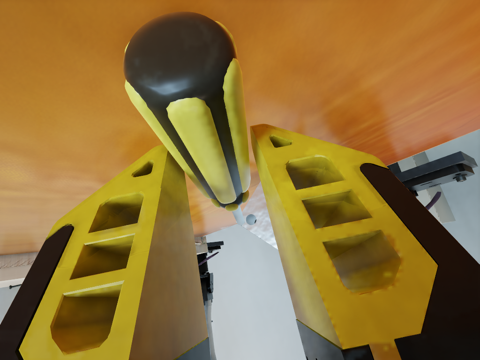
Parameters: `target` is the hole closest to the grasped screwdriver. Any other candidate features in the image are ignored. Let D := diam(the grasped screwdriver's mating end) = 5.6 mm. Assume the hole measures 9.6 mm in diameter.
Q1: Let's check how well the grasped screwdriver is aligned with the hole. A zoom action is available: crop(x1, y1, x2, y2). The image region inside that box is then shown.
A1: crop(210, 160, 310, 260)
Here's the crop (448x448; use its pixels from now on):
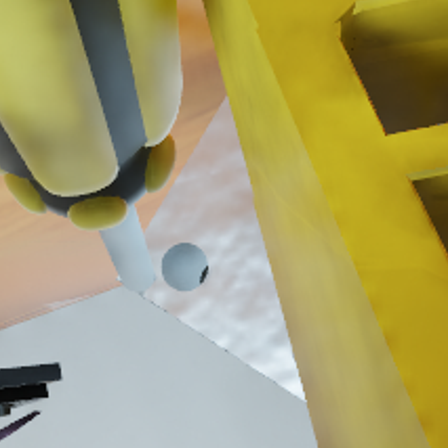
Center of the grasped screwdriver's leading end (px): [143, 289]
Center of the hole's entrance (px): [184, 266]
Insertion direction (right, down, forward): [0.29, 0.25, 0.92]
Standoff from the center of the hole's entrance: 29.7 mm
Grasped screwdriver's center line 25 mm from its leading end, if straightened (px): [95, 275]
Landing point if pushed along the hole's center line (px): [186, 302]
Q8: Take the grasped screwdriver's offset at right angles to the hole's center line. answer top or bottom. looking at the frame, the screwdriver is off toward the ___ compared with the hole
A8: bottom
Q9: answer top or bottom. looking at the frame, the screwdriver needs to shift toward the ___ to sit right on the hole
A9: top
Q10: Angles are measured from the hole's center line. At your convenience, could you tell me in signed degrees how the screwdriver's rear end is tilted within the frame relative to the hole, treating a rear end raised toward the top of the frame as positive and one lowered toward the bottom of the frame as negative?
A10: +9.3°
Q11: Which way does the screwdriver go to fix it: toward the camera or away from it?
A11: Away from the camera, 2.8 mm.
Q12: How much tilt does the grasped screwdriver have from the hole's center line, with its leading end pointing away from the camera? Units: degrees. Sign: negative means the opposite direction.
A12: 10.2
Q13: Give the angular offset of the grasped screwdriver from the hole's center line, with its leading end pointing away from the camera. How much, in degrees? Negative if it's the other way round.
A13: 10.2
